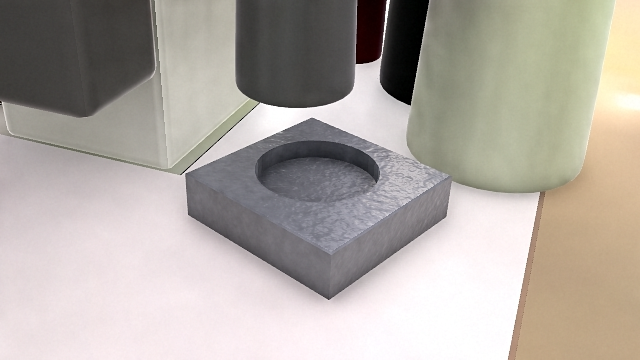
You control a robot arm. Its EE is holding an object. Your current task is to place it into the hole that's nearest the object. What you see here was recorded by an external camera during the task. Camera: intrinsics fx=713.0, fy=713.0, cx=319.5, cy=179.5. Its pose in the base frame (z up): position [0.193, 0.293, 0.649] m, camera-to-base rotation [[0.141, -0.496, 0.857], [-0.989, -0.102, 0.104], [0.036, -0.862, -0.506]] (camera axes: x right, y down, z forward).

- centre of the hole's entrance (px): x=317, y=169
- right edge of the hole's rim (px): x=380, y=171
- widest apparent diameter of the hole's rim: 125 px
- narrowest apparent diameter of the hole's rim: 62 px
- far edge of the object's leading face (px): x=296, y=62
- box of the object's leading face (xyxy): [236, 62, 353, 109]
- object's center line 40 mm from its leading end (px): x=296, y=9
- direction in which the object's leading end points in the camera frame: [-0.03, 0.86, 0.51]
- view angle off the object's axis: 67 degrees
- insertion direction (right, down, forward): [-0.04, 0.86, 0.51]
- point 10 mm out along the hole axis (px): x=318, y=152

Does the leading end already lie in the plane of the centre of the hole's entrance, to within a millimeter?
no
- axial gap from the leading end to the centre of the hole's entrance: 41.6 mm
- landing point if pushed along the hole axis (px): x=293, y=154

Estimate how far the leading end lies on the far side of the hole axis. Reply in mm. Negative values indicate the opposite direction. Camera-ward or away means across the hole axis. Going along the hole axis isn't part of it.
15.3

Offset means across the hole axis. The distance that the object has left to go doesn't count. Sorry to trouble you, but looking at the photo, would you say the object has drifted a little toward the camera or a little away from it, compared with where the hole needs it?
away

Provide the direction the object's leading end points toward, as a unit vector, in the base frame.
[0.01, 0.00, -1.00]

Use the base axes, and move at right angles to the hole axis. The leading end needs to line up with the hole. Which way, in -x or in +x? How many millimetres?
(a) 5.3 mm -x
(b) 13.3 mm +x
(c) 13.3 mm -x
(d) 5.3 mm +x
c

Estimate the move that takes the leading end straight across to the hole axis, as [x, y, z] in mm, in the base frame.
[-13.3, -15.1, 0.0]

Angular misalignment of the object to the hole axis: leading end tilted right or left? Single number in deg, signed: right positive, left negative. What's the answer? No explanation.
0

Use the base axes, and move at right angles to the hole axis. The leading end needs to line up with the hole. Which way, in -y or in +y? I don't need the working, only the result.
-y
